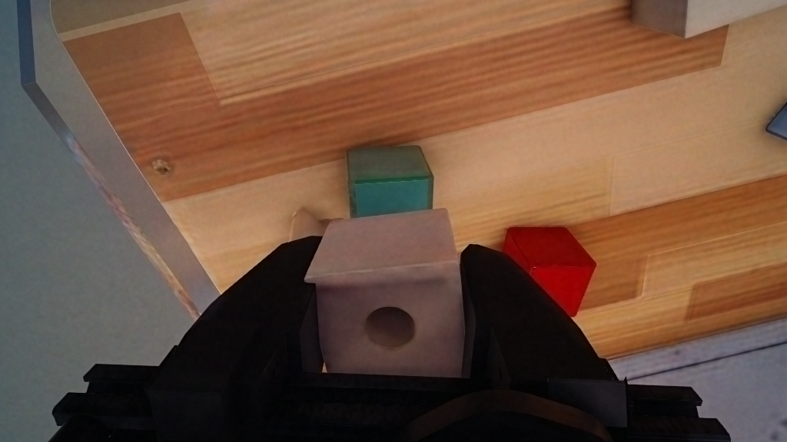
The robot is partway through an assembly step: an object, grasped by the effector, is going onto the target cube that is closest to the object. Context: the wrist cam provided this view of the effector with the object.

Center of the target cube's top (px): x=392, y=216
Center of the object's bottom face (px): x=395, y=263
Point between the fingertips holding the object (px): x=395, y=276
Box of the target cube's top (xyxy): [348, 176, 434, 253]
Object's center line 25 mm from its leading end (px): x=391, y=321
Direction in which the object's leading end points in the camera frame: [0.04, -0.40, 0.92]
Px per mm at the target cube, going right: 2.9
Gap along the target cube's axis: 38.2 mm
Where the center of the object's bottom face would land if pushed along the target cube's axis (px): x=381, y=193
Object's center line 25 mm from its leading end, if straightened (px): x=409, y=335

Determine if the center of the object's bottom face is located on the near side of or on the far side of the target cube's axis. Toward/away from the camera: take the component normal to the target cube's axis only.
Near side

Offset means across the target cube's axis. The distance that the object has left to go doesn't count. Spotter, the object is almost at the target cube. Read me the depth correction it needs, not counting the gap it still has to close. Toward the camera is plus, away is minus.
-9.9 mm

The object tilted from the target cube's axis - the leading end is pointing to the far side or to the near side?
Far side

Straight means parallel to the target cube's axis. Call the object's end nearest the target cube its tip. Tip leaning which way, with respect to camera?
Away from the camera.

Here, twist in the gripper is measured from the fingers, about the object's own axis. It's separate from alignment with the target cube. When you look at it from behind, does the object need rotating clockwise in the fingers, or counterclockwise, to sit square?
clockwise

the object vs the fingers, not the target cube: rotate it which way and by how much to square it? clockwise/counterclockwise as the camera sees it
clockwise, 9°

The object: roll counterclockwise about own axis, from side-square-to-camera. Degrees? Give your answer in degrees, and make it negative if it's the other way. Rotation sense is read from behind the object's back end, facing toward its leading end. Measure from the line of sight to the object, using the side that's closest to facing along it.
11

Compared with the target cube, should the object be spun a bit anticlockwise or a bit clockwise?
clockwise

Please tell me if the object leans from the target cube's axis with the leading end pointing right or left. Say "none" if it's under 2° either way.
Right

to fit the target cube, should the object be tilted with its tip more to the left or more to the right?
left
